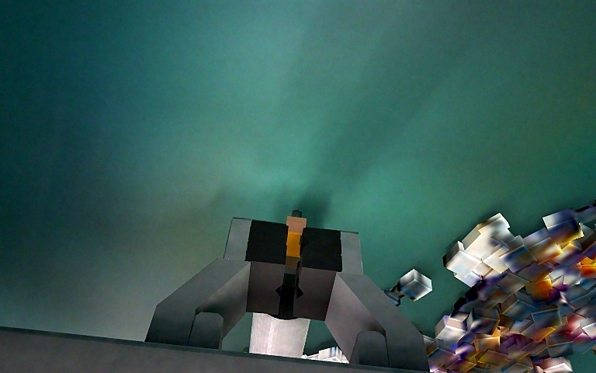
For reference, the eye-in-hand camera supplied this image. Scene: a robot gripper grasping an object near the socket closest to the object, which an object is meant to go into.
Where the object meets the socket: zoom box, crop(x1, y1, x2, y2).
crop(210, 200, 340, 330)
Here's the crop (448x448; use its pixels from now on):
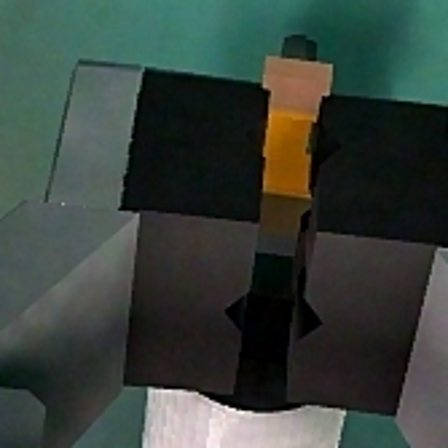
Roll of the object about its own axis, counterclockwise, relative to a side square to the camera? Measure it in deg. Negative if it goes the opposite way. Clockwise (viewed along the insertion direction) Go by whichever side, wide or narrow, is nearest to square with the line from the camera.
+3
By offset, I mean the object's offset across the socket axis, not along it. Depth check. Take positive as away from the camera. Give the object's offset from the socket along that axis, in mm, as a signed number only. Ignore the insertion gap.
+4
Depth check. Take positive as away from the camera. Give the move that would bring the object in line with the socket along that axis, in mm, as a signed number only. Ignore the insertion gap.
-4
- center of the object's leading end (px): (272, 233)
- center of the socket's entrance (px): (258, 327)
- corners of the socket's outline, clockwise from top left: (223, 295), (301, 307), (295, 361), (214, 348)
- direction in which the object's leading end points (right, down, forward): [-0.12, 0.76, 0.63]
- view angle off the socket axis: 38 degrees
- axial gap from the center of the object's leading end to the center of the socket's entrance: 7 mm
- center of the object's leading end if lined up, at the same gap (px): (267, 273)
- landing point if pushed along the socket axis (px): (262, 287)
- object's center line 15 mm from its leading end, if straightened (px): (294, 99)
